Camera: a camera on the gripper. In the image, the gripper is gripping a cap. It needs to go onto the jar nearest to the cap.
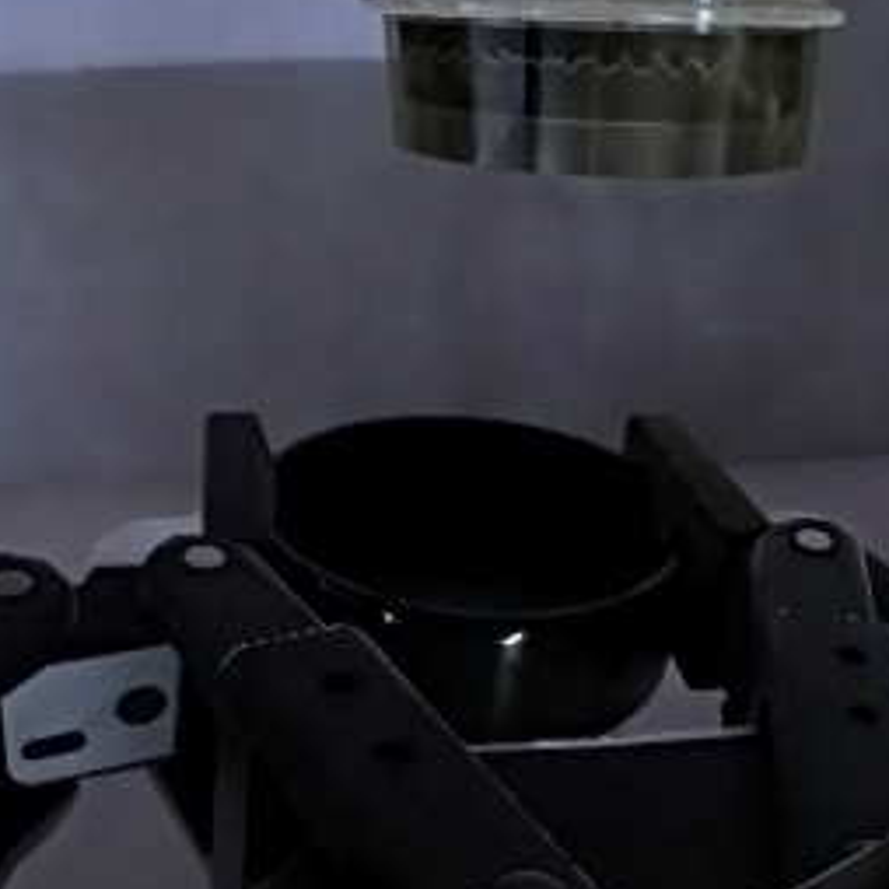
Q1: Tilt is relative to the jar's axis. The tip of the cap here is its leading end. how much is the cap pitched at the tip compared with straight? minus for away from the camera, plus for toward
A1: +2°

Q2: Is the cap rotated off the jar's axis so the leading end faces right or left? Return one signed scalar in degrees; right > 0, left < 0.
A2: 3

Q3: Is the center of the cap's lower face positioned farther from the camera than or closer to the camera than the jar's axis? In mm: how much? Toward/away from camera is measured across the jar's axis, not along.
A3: Can't tell exactly from this view: somewhere between 8 mm closer and 4 mm farther. I'd look again from closer, or from another side.

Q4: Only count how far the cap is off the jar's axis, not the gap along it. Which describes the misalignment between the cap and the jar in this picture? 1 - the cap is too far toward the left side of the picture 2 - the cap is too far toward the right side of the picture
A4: 1

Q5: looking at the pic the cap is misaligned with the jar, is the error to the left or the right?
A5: to the left
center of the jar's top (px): (600, 144)
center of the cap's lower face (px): (473, 499)
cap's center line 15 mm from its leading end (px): (459, 604)
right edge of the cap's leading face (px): (694, 522)
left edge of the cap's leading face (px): (254, 472)
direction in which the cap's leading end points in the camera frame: [0.02, -0.96, -0.28]
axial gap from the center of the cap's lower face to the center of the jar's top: 43 mm
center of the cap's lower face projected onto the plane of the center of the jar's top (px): (486, 148)
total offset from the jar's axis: 14 mm
